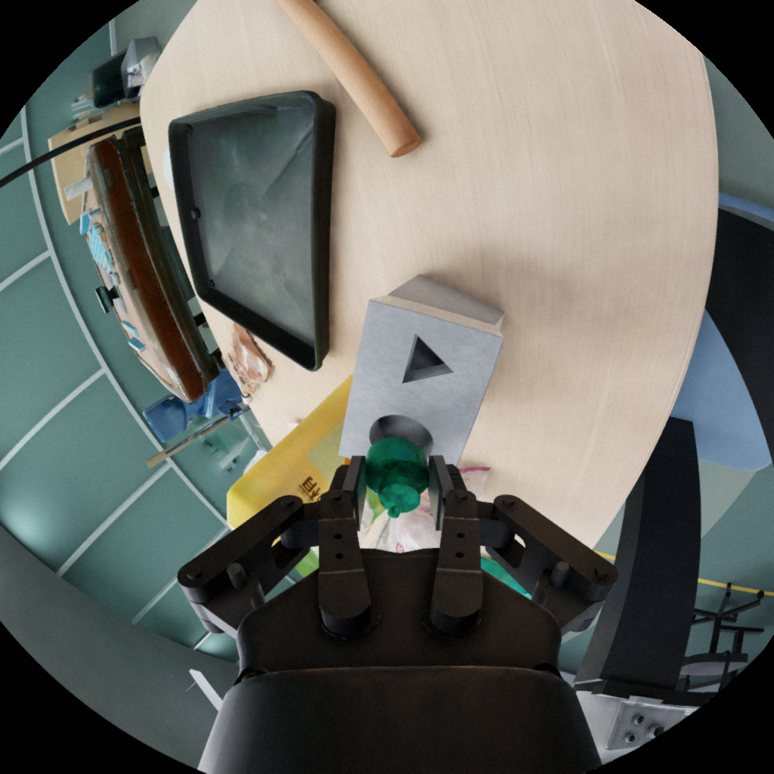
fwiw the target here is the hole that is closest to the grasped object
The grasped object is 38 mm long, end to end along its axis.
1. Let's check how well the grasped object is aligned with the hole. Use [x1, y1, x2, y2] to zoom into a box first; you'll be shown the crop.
[320, 390, 460, 530]
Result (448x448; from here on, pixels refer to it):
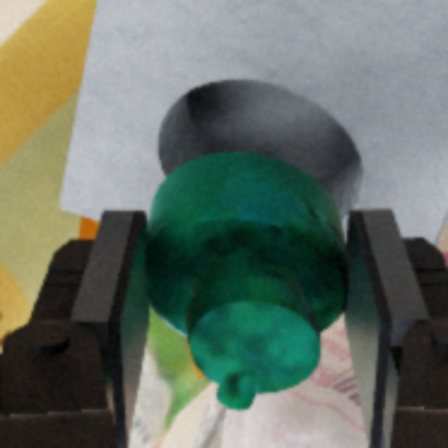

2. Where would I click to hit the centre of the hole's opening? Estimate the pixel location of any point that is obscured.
(259, 163)

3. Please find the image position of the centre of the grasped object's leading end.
(246, 225)

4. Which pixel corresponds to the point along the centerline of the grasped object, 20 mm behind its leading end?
(250, 288)

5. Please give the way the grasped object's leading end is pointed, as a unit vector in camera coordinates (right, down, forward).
[-0.01, -0.31, 0.95]

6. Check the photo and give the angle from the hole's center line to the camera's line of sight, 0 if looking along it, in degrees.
31

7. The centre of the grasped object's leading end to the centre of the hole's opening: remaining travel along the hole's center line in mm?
13.9 mm

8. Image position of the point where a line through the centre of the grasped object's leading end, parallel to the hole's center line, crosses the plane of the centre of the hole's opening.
(260, 186)

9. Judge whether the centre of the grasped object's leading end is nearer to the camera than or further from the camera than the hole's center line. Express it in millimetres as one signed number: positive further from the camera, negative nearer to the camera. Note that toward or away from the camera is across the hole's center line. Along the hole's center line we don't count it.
+4.9

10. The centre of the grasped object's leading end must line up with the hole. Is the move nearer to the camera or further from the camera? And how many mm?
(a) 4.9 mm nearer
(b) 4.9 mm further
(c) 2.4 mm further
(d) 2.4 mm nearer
a

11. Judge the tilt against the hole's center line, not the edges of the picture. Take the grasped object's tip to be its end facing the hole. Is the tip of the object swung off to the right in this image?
No.

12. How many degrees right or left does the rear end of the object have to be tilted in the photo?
12° left.

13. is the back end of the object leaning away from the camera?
no

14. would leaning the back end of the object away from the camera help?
yes
